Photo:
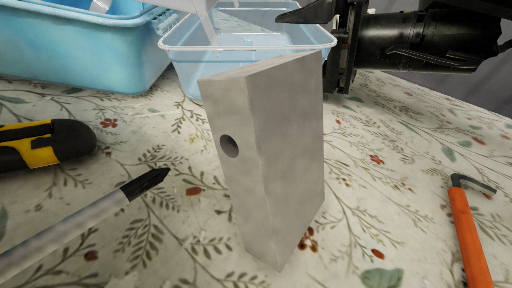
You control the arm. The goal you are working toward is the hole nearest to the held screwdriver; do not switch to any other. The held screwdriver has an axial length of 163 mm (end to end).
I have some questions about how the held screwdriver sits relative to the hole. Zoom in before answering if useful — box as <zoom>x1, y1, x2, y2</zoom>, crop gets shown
<zoom>70, 60, 260, 250</zoom>
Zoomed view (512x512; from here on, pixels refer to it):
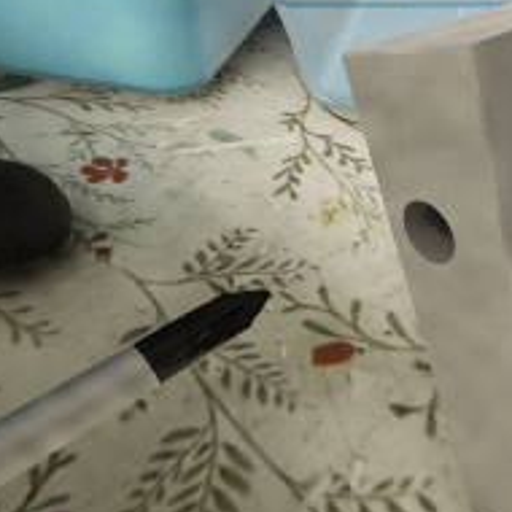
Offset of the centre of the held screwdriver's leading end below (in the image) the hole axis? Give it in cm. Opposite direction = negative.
-0.5
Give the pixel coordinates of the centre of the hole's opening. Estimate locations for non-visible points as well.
[428, 233]
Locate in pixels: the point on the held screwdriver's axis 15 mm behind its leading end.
[141, 367]
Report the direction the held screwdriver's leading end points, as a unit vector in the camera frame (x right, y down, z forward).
[0.61, -0.45, 0.66]
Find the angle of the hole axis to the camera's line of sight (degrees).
55
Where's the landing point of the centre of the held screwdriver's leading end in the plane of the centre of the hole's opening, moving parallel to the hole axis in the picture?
[406, 210]
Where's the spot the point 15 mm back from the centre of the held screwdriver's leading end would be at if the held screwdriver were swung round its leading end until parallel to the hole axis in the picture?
[141, 367]
